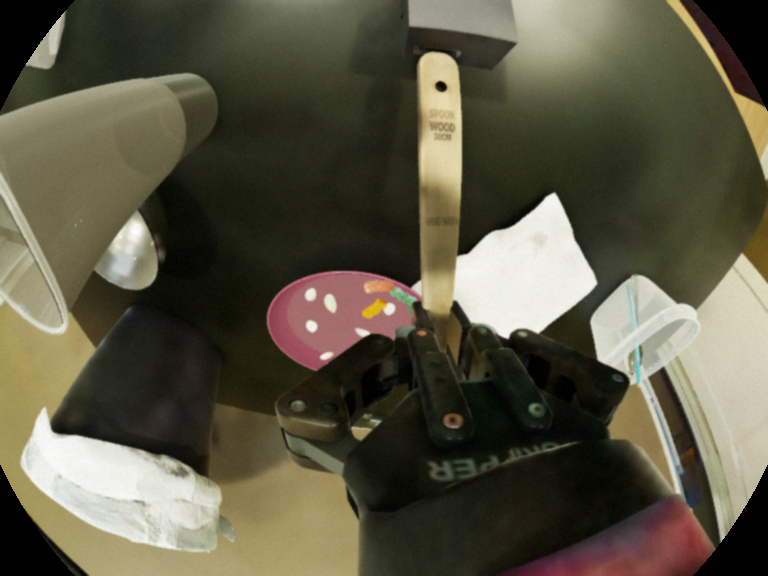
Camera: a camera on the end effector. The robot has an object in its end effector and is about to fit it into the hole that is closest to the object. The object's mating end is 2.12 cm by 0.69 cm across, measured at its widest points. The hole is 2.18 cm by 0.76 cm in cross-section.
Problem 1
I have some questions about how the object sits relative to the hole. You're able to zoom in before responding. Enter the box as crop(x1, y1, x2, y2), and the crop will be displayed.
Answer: crop(340, 10, 530, 200)
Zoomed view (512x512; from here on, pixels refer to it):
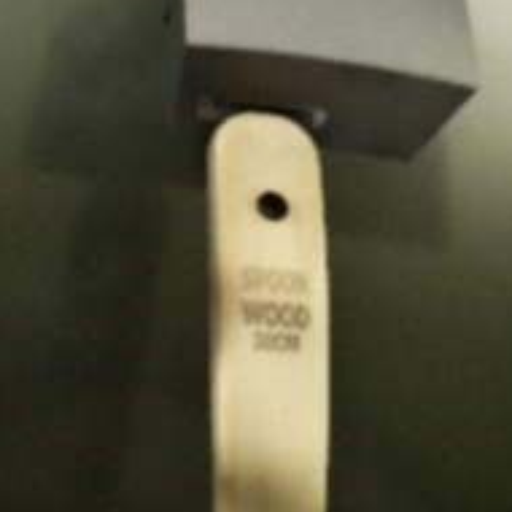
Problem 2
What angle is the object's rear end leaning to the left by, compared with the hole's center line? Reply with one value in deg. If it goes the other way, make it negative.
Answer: -1
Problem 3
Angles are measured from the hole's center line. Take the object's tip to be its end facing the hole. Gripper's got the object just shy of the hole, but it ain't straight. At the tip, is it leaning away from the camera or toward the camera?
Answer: Toward
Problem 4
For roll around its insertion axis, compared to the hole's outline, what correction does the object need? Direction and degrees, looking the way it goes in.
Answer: Counterclockwise 8°
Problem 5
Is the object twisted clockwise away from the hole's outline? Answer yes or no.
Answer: Yes
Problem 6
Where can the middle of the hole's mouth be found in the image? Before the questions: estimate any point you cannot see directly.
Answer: (261, 113)
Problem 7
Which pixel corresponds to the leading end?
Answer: (260, 118)
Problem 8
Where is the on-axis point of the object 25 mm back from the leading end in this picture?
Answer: (267, 233)
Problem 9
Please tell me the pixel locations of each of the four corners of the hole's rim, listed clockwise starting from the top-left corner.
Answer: (206, 99), (323, 111), (313, 128), (201, 118)
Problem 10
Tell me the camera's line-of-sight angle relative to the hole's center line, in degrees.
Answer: 60
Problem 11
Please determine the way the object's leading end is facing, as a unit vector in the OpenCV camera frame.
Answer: [-0.02, -0.94, -0.34]
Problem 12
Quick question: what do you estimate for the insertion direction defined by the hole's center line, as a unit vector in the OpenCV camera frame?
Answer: [0.01, -0.96, -0.28]
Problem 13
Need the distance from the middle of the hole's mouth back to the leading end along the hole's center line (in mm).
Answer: 1
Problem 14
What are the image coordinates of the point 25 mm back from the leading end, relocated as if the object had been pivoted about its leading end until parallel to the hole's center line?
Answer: (264, 230)
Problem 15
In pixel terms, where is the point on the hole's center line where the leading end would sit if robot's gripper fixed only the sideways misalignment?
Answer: (262, 118)
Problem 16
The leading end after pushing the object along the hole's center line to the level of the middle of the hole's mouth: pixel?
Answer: (260, 113)
